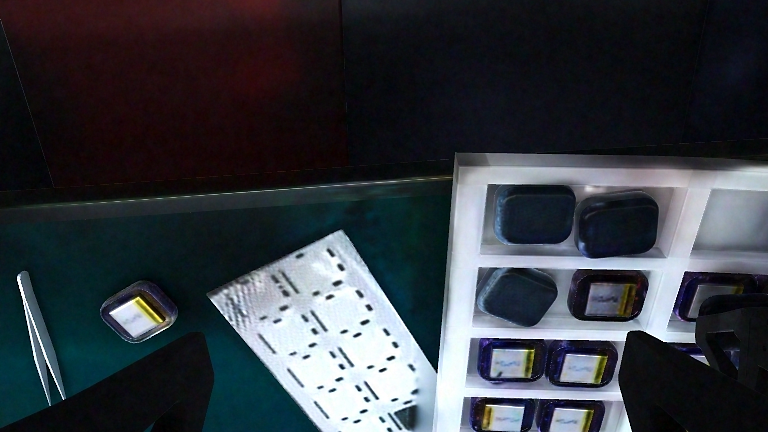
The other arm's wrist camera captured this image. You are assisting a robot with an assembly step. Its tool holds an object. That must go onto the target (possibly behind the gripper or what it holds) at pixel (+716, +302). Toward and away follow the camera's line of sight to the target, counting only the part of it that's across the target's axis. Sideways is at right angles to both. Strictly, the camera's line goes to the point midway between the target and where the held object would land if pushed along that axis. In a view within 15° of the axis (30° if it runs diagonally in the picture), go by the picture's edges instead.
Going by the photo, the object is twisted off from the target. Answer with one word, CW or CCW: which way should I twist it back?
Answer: CW
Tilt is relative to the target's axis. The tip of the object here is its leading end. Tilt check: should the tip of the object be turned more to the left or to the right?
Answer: right
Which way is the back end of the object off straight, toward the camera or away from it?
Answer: Toward the camera, by 6°.
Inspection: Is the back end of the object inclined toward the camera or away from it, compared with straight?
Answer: The back end is inclined 6° toward the camera.
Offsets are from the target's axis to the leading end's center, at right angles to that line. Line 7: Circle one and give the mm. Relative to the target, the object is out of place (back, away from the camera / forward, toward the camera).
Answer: Back, away from the camera, 5.0 mm
